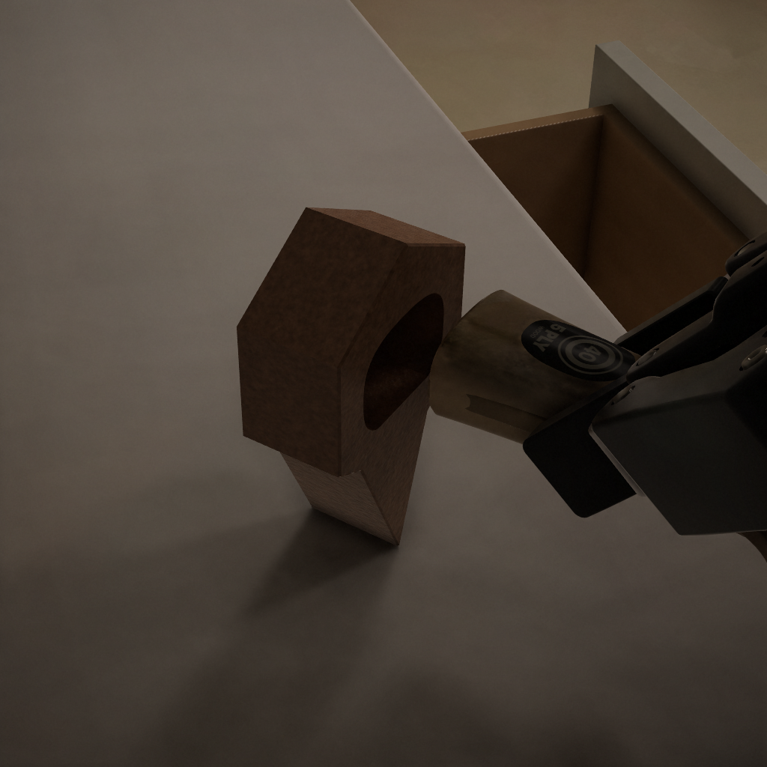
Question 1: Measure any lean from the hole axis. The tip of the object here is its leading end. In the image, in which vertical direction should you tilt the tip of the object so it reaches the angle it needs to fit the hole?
Down
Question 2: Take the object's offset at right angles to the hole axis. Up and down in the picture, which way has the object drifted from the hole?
Up
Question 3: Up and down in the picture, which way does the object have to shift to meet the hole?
Down
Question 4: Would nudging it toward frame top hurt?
Yes
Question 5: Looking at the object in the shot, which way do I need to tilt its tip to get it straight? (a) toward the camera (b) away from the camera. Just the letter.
a
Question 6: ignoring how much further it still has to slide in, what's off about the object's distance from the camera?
it's too far
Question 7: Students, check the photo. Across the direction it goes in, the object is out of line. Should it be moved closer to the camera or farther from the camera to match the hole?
Closer
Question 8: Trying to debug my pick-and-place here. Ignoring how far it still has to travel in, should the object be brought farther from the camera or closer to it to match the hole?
Closer
